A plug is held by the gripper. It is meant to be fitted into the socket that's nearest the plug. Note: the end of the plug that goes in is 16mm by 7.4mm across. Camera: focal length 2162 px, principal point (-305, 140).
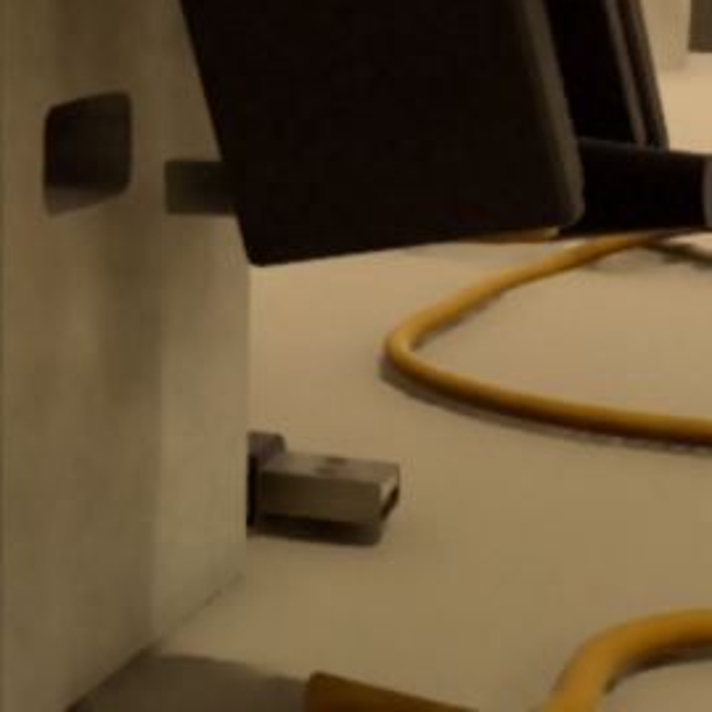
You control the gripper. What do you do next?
Tilt the plug's tail end 3° down in the image and 2° farther from the camera, pivoting on its leading end. Move the plug 1.9 mm up in the image and 5.6 mm closer to the camera. Then guide it straight in.
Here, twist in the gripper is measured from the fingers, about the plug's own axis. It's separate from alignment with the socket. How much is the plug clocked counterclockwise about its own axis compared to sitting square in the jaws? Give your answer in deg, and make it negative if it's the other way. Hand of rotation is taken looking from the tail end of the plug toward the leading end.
-6
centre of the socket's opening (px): (89, 151)
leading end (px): (193, 181)
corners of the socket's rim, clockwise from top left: (43, 106), (132, 87), (131, 192), (43, 221)
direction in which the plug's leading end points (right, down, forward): [-0.81, -0.01, 0.59]
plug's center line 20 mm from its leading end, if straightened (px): (443, 198)
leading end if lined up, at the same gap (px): (170, 156)
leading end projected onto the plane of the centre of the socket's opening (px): (114, 175)
